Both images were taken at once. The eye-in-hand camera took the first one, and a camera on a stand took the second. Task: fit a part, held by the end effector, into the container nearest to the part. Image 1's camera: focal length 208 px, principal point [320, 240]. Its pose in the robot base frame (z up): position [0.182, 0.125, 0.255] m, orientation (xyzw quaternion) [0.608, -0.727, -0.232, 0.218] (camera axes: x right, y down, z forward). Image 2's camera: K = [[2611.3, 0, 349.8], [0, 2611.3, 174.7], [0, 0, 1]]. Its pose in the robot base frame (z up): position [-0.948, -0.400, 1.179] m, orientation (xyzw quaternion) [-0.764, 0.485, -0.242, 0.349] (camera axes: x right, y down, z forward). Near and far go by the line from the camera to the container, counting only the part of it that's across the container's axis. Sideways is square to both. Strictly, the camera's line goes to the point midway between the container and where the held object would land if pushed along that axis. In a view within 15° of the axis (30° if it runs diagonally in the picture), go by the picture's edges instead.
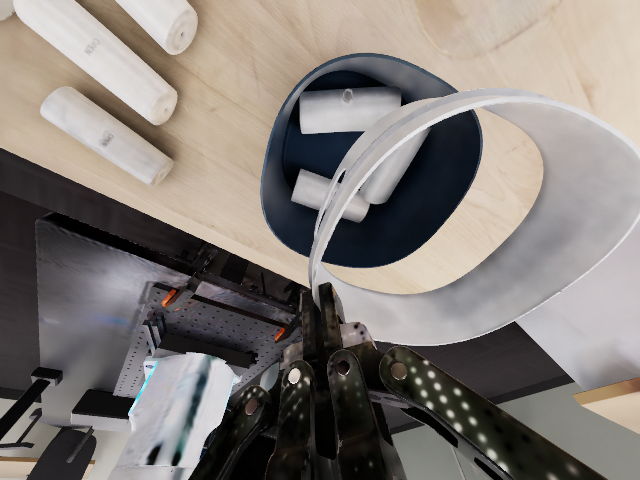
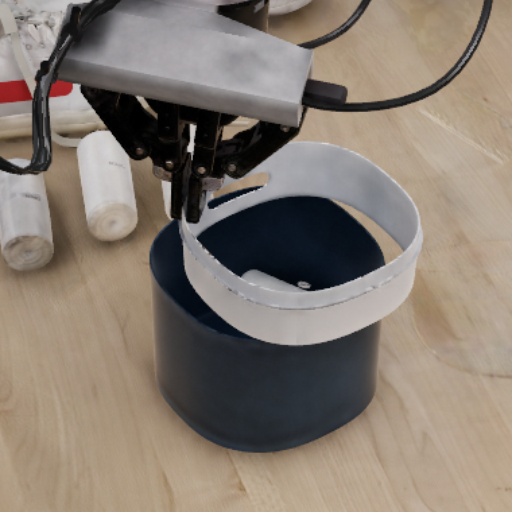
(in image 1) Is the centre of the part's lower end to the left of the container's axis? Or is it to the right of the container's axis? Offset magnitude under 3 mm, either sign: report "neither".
Right

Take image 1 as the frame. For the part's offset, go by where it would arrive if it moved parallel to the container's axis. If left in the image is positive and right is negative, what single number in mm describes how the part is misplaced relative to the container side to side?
-17.7 mm

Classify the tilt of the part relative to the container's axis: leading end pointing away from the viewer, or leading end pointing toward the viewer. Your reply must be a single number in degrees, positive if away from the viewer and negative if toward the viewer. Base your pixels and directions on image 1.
1

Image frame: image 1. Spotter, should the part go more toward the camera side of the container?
Yes

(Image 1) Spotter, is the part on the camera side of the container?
No

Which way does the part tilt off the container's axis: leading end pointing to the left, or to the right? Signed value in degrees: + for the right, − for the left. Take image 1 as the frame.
-1
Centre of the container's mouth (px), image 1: [364, 193]
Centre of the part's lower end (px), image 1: [419, 225]
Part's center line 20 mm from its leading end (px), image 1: [434, 245]
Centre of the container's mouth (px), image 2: [266, 260]
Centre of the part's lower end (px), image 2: [299, 267]
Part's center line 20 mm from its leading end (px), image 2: [300, 242]
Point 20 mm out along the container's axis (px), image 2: [267, 235]
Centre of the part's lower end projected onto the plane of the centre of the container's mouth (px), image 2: [298, 293]
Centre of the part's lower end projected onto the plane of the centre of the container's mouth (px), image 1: [407, 209]

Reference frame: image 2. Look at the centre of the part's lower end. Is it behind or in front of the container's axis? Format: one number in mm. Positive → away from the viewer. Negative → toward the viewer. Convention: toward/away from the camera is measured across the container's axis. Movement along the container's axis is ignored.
-28.5

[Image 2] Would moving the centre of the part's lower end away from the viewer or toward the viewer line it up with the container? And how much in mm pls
28.5 mm away

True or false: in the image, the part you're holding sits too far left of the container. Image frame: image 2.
False

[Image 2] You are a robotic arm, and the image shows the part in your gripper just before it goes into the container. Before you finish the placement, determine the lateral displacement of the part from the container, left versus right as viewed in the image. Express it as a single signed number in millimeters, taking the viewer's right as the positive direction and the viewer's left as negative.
+19.3 mm
